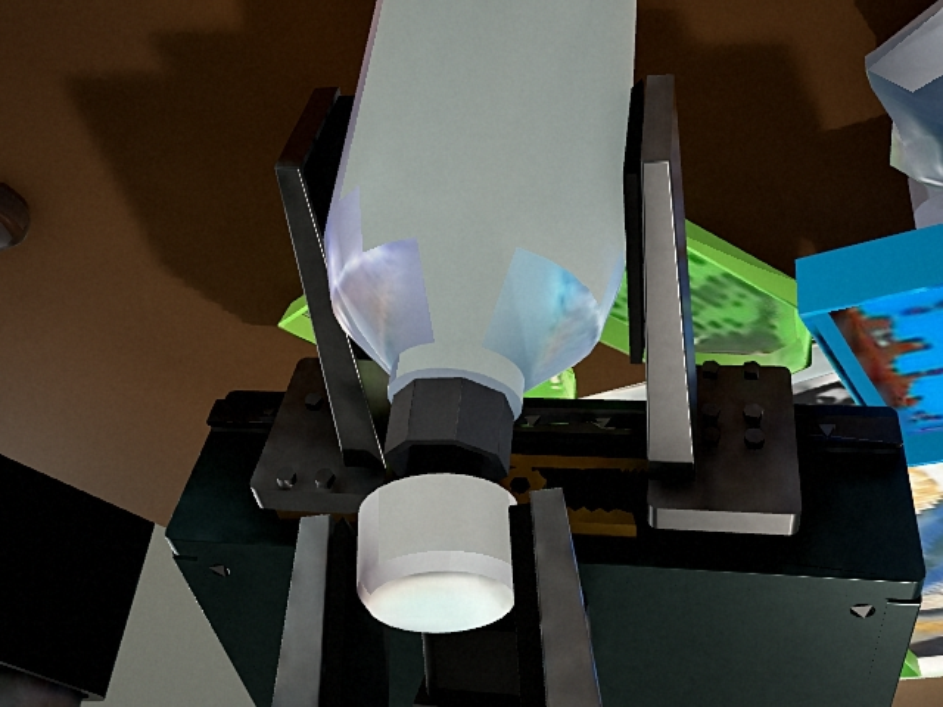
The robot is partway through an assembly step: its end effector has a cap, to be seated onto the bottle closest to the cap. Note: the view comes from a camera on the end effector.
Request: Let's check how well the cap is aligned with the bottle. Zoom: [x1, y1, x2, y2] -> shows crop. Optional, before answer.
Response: [320, 390, 560, 630]
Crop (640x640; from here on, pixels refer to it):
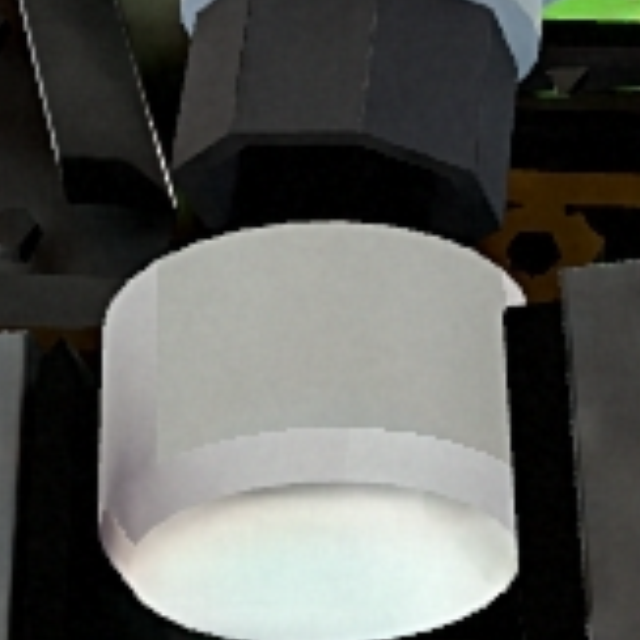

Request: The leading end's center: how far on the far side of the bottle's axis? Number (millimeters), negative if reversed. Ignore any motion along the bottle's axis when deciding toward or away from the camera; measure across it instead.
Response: 5

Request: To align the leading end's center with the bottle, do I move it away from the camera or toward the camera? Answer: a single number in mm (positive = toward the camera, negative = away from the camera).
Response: 5

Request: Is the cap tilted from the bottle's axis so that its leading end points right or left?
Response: left

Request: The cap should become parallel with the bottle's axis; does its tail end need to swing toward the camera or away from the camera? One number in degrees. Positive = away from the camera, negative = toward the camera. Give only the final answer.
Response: 8

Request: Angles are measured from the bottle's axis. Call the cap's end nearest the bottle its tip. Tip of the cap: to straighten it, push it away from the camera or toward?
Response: Toward
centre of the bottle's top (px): [335, 201]
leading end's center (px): [317, 331]
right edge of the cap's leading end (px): [528, 333]
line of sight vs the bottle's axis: 66°
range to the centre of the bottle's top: 14.2 cm
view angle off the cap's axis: 61°
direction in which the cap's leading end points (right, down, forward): [-0.04, -0.79, 0.61]
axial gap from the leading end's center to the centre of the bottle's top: 5 mm
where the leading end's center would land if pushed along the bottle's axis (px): [330, 238]
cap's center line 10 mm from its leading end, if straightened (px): [291, 520]
